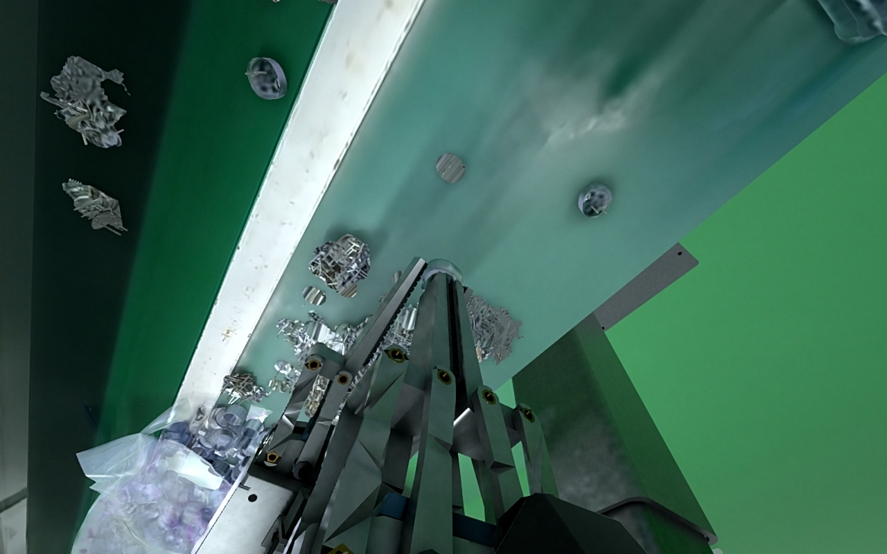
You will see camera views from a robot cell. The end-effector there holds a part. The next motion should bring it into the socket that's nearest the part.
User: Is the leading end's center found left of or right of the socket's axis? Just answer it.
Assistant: Right
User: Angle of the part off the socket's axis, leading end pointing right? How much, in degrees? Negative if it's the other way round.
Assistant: -4
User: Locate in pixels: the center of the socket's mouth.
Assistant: [441, 285]
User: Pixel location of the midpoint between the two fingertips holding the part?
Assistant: [440, 293]
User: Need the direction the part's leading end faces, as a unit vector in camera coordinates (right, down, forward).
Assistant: [-0.02, -0.50, 0.87]
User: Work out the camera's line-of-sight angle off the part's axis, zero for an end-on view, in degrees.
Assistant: 32
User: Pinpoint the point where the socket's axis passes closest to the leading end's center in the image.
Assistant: [440, 287]
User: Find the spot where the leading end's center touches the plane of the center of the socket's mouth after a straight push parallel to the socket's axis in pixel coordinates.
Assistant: [444, 285]
